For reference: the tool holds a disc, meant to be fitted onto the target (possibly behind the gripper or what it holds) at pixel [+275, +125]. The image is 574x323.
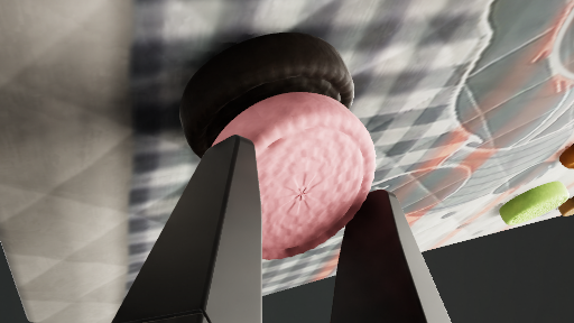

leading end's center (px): (281, 168)
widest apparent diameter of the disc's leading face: 173 px
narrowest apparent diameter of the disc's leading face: 127 px
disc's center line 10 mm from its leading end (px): (301, 193)
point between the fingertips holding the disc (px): (298, 169)
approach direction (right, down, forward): [-0.32, -0.84, 0.43]
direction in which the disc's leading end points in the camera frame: [-0.42, -0.53, 0.73]
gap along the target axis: 11.1 mm
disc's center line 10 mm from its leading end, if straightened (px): (296, 206)
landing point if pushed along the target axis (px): (266, 128)
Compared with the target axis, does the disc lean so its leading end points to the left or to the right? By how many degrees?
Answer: left, 12°
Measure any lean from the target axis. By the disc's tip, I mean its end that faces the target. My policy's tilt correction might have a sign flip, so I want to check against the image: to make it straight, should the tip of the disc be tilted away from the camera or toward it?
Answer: The tip should be tilted toward the camera.
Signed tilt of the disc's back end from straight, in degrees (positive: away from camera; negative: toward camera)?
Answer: -23°
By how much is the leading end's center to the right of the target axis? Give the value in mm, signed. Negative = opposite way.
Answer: -2.2
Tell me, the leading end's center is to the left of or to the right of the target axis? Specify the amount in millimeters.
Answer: left, 2.2 mm
